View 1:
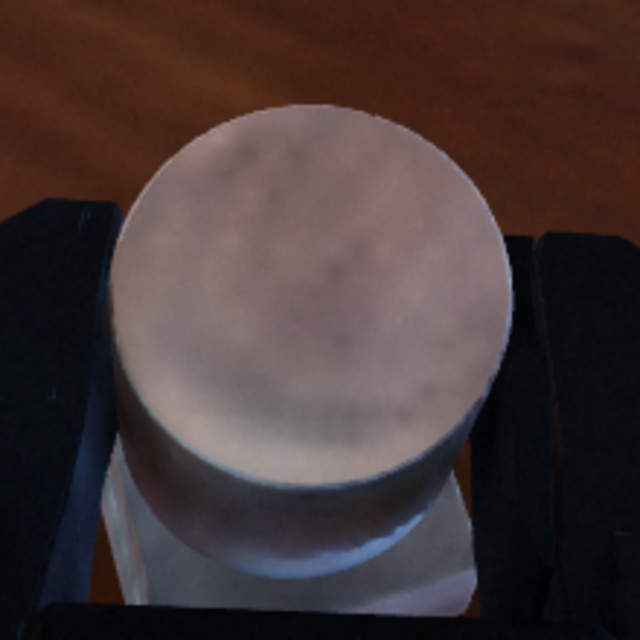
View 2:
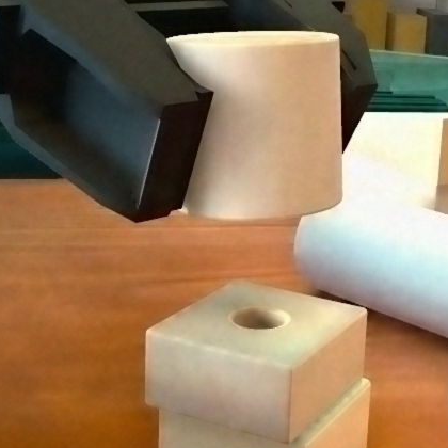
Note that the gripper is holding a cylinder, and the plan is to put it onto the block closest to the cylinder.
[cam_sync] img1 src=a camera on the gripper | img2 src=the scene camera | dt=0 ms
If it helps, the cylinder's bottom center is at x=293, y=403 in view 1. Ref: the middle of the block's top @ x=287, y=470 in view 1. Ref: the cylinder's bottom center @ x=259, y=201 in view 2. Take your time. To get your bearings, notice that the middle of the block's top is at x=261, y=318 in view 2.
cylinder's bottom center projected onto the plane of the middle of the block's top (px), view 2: x=255, y=314
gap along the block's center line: 21.6 mm
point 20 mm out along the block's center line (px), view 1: x=295, y=388

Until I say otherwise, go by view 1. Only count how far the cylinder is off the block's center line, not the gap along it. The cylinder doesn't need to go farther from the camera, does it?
Yes, it does.

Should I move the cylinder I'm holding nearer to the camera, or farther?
I should move it farther.
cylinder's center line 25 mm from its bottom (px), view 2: x=253, y=61
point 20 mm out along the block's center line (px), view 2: x=265, y=213

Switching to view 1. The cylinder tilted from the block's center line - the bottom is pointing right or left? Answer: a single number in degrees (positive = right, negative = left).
-1
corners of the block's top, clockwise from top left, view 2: x=142, y=329, x=235, y=277, x=370, y=307, x=293, y=367
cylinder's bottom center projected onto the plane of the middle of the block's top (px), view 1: x=283, y=490

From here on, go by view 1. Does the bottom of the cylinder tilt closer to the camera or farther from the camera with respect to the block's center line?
farther

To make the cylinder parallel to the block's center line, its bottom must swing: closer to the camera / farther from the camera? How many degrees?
closer, 5°
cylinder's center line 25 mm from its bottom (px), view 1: x=310, y=305
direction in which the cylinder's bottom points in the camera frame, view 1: [-0.15, 0.50, 0.85]

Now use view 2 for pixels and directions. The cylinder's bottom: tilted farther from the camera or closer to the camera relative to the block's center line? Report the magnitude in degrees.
closer, 3°

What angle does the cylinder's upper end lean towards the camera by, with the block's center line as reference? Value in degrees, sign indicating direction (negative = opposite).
-3
